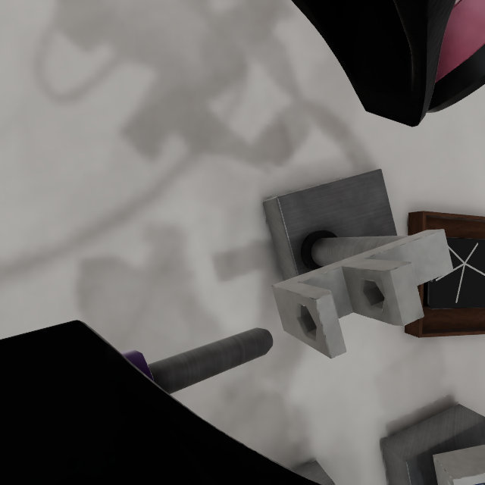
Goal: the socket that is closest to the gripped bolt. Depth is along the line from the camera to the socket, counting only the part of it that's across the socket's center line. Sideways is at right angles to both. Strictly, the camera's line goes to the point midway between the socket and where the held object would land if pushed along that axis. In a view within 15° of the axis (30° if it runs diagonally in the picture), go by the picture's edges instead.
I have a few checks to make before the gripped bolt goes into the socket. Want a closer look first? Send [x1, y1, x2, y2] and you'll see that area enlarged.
[210, 270, 380, 440]
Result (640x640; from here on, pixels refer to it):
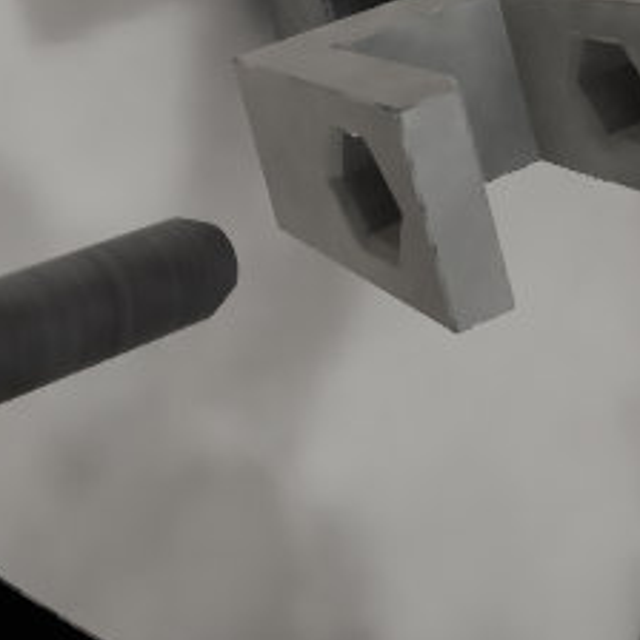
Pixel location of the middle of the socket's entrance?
(361, 193)
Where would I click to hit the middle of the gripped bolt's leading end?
(215, 257)
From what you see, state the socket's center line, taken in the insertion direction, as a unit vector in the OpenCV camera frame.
[0.92, -0.28, 0.29]
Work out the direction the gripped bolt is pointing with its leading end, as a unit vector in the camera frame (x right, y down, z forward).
[0.79, -0.10, 0.61]
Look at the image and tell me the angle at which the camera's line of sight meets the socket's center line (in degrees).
68 degrees
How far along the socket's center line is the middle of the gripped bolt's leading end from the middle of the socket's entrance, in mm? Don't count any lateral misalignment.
13.5 mm
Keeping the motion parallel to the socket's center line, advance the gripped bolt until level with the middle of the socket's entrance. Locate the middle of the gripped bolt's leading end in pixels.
(363, 197)
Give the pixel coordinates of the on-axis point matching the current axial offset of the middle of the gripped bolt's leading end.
(213, 253)
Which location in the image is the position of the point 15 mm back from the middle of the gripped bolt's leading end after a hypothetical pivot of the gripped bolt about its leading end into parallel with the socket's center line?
(36, 330)
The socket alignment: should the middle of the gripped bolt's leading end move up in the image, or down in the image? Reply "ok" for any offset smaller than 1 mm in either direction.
ok
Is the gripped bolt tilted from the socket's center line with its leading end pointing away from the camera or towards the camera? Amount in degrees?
away, 22 degrees
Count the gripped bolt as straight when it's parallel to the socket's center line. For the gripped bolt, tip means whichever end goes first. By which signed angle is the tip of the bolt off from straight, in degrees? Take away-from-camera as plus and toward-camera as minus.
+22°
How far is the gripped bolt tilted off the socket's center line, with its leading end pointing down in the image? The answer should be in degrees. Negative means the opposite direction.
+1
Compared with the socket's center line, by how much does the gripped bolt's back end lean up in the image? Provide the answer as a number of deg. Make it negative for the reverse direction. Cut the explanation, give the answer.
+1
